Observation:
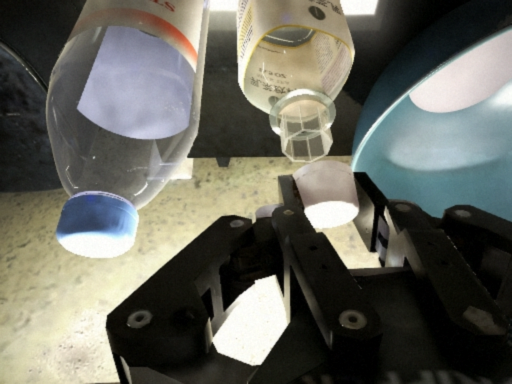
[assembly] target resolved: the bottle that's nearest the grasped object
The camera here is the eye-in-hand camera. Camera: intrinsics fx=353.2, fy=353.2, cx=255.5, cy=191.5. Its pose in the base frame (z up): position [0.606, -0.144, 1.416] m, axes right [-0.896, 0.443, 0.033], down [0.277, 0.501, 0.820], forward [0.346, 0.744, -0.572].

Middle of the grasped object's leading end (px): [321, 178]
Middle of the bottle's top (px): [307, 146]
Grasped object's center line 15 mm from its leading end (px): [325, 206]
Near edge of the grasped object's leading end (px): [319, 160]
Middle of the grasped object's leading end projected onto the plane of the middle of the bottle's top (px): [318, 160]
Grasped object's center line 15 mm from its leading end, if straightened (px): [326, 204]

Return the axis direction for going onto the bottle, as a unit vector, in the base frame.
[0.00, 0.00, -1.00]

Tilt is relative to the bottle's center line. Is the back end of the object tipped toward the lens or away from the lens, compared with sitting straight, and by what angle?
Away from the lens, 4.0°

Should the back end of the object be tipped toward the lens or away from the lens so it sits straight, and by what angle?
Toward the lens, 4.0°

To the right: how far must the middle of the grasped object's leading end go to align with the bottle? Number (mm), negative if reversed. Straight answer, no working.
-4

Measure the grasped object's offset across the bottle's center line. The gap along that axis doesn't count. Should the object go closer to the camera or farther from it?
Closer

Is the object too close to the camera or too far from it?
Too far

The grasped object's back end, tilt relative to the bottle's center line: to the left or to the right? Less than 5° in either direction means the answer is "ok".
ok
